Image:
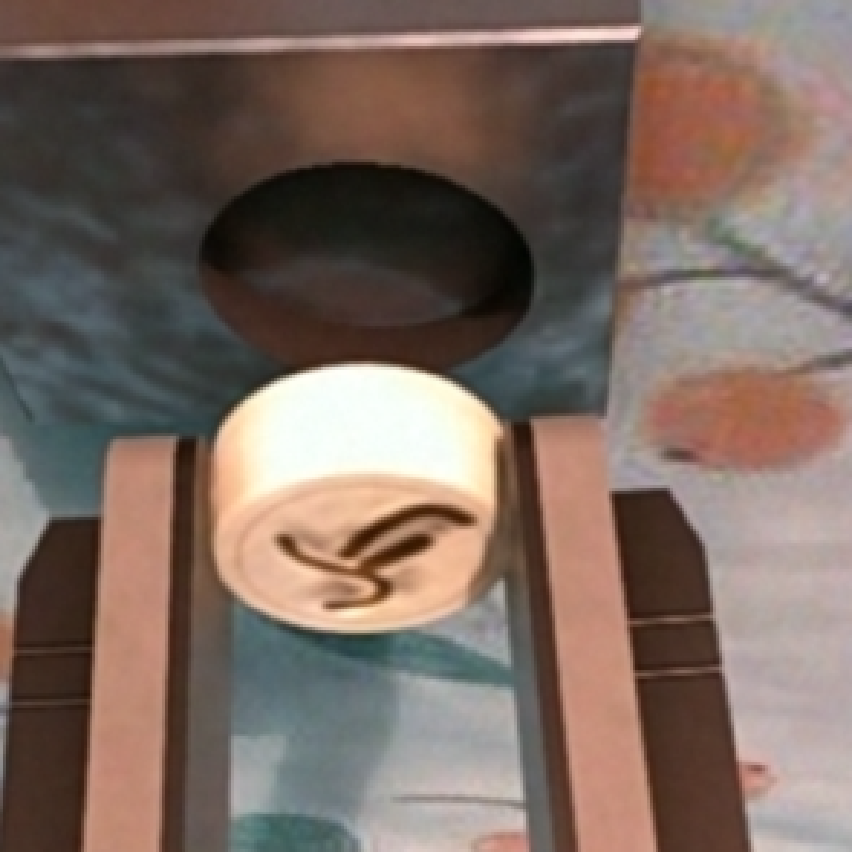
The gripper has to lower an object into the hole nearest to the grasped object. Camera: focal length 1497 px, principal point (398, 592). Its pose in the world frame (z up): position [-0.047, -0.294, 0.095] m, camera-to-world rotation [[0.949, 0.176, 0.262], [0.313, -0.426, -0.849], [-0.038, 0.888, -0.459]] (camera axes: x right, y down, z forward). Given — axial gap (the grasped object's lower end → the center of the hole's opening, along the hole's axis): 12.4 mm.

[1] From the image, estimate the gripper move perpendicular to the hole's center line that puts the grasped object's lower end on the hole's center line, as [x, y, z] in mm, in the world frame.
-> [-2.2, 7.0, 0.0]

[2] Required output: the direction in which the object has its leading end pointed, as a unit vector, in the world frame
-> [-0.05, -0.10, -0.99]

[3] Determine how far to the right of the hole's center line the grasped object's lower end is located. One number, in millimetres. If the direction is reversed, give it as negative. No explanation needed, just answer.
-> 0

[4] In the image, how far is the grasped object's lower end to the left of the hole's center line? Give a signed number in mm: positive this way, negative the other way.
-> 0

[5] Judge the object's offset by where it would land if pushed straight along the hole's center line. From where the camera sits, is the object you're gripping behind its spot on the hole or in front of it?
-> Behind

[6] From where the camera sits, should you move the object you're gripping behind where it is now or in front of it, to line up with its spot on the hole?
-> In front

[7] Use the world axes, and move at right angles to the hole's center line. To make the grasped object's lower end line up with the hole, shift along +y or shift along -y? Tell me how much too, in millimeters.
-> 7 mm +y

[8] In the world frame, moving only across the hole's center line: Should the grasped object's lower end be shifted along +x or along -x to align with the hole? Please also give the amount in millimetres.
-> 2 mm -x

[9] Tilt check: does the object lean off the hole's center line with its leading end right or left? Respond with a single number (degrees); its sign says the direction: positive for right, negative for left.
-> -4

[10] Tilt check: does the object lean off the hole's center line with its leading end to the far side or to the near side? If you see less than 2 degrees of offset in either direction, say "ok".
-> far side

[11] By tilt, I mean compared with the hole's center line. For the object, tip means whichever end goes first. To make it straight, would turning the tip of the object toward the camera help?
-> Yes
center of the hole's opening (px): (366, 282)
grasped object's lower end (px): (360, 456)
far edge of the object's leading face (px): (356, 539)
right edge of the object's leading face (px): (507, 457)
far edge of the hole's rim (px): (360, 380)
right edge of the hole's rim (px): (533, 293)
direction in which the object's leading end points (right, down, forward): [-0.04, -0.85, 0.53]
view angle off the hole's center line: 51 degrees
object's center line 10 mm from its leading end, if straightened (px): (354, 562)
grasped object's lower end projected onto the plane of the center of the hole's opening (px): (367, 336)
